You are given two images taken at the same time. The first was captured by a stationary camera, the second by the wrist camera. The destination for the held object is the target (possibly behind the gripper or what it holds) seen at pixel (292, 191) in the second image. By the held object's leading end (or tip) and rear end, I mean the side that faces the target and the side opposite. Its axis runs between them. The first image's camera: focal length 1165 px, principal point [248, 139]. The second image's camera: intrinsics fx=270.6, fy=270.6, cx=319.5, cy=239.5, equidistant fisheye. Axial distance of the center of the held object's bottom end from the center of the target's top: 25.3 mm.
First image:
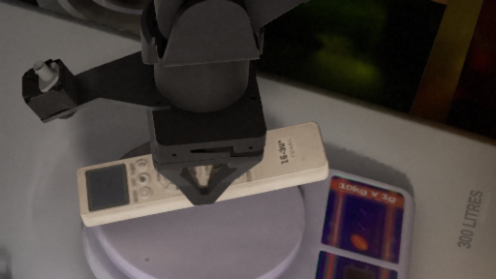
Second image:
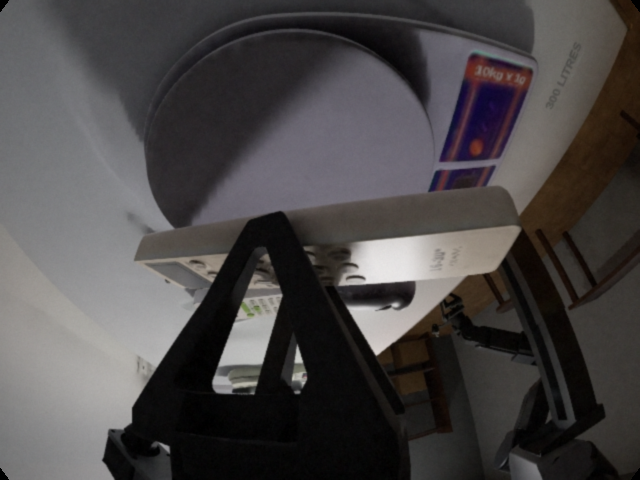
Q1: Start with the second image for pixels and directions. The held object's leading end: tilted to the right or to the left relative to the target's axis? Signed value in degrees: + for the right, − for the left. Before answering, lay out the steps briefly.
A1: Leading end at [296, 232]
10 mm back along its center line: [294, 254]
If it were straight, that would be at [298, 251]
The difference has a component of 4.3 px to the left
At about 2.47 px/mm, that's 4.3 / 2.47 = 1.7 mm
Its rear end leans asin(1.7 / 10) = 10° that way, so its leading end points to the right
Final answer: +10
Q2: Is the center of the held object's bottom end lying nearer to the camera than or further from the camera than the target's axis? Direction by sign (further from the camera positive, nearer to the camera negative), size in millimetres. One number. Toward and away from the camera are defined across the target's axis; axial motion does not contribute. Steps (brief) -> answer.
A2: The second image: leading end at [296, 232], target at [292, 191]
The first image: leading end at [204, 182], target at [201, 205]
Let g be the gap along the axis, d the offset away from the second image's camera, and s the offset to the right in the second image
s ≈ 0.4 mm
In the second image it looks 17.7 mm out along the axis: 0.65 g + 0.76 d = 17.7
In the first image it looks 15.7 mm out along the axis: 0.67 g - 0.74 d - 0.1 s = 15.7
Solving: g = 25.3 mm, d = 1.6 mm
Final answer: +1.6
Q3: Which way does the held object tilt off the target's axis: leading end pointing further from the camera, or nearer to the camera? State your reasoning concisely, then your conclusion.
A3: If it were straight, the held object would be seen about 50° from end-on
It's seen about 61° from end-on
Its rear end leans 61 - 50 = 11° further from the camera, so its leading end points nearer to the camera
Final answer: nearer
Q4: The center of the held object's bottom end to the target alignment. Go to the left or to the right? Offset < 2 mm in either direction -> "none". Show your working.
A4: Leading end at [296, 232], target at [292, 191]
Gap along the axis ≈ 25.3 mm
Pushed straight on, it lands at [293, 193]
Its miss has a component of 0.9 px to the right
Scale that way ≈ 2.06 px/mm
Offset = 0.9 / 2.06 = 0.4 mm
Final answer: none
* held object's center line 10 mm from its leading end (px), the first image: [202, 173]
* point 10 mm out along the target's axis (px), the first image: [202, 195]
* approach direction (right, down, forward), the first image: [-0.09, 0.71, 0.70]
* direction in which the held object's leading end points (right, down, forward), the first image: [0.11, 0.60, 0.79]
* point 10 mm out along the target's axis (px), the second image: [293, 205]
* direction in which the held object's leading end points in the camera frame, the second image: [0.06, -0.88, 0.48]
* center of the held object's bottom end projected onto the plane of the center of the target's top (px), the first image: [202, 207]
